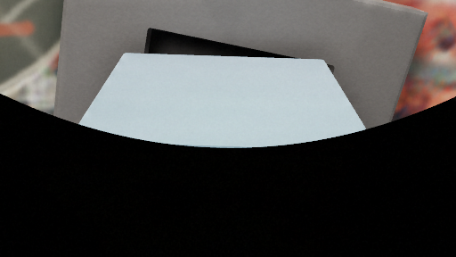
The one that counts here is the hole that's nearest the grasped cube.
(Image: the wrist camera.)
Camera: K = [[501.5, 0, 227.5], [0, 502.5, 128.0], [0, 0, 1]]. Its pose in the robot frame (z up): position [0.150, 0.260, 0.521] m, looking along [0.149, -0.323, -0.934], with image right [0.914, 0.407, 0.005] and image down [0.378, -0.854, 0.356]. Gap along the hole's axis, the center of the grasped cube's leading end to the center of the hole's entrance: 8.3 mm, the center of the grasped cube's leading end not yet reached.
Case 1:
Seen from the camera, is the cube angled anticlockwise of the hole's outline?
Yes
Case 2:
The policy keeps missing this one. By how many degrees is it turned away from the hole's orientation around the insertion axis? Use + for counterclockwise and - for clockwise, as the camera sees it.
10°
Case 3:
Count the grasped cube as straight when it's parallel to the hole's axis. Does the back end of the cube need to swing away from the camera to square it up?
No
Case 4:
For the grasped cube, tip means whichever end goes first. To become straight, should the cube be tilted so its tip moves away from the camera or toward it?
It should be tilted so its tip moves away from the camera.
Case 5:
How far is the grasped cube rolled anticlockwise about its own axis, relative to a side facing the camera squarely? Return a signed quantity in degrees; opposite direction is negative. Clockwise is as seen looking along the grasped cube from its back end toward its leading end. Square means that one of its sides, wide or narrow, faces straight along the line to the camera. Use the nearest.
-1
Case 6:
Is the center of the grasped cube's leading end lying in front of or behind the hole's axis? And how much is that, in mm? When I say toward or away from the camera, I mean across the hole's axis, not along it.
behind, 1 mm
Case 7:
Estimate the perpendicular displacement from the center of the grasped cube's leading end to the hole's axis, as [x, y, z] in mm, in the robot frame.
[0.4, 0.8, 0.0]
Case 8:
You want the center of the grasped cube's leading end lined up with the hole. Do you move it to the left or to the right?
right
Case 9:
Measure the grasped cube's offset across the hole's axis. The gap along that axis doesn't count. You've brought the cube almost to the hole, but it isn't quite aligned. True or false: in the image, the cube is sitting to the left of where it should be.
True
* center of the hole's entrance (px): (223,135)
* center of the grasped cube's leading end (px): (221,147)
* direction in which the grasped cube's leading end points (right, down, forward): [-0.01, -0.42, 0.91]
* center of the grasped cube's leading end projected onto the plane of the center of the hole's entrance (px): (221,137)
